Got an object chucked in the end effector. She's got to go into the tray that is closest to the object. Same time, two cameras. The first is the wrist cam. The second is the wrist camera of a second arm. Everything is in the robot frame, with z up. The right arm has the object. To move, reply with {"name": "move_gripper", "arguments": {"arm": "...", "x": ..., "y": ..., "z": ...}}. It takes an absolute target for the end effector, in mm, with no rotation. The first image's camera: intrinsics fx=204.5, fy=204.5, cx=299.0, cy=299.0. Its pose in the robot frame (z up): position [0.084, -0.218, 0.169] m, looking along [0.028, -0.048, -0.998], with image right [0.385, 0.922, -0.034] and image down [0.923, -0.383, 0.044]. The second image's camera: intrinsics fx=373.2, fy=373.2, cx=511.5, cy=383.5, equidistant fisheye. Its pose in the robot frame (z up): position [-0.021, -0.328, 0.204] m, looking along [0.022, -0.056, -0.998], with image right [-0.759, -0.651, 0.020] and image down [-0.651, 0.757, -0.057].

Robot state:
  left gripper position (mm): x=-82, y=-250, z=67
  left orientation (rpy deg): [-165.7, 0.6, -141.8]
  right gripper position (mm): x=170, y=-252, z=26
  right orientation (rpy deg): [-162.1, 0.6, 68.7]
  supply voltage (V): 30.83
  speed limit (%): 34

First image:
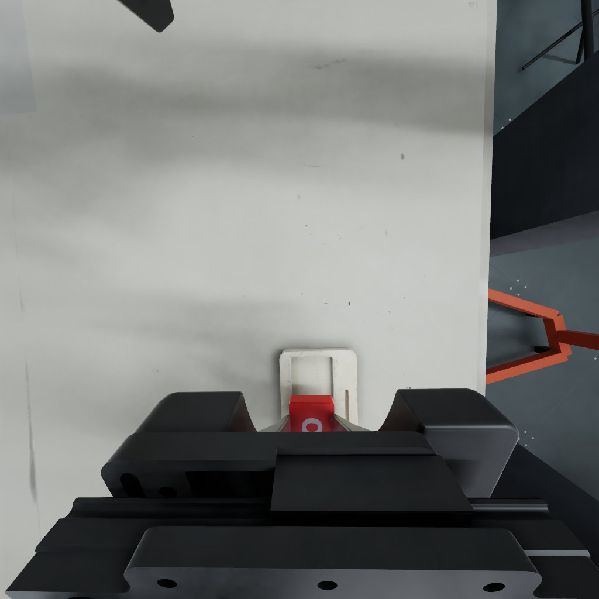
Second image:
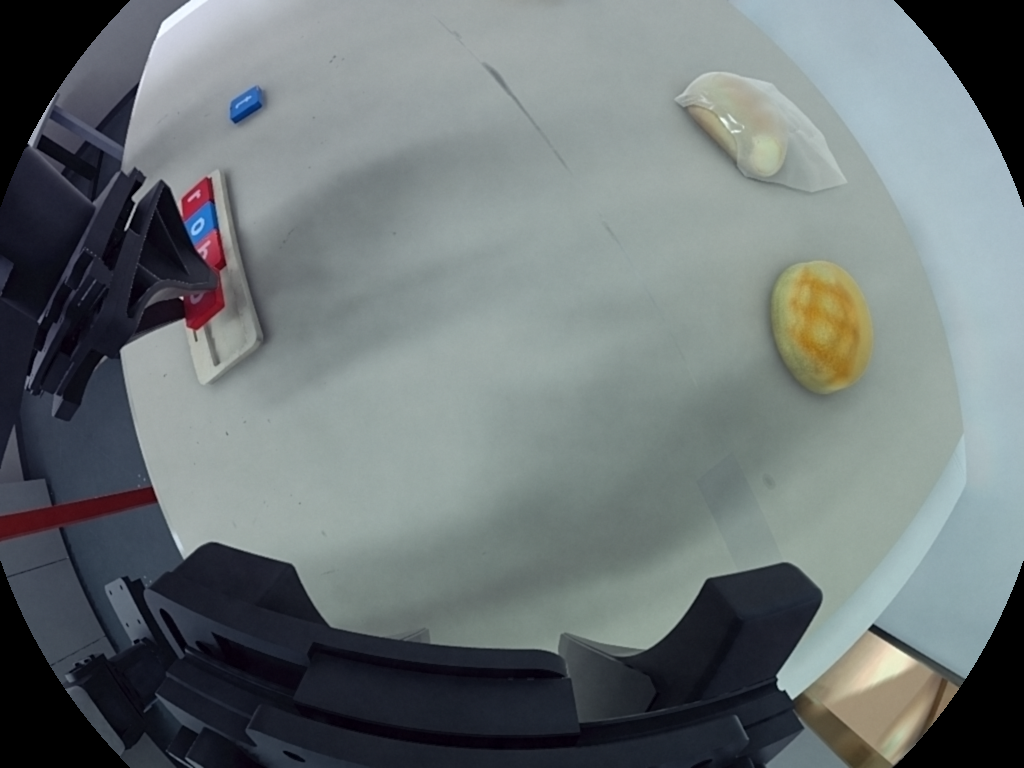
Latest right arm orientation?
[-162.1, 0.6, 68.7]
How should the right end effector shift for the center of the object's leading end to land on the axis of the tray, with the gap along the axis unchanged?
{"name": "move_gripper", "arguments": {"arm": "right", "x": 166, "y": -249, "z": 26}}
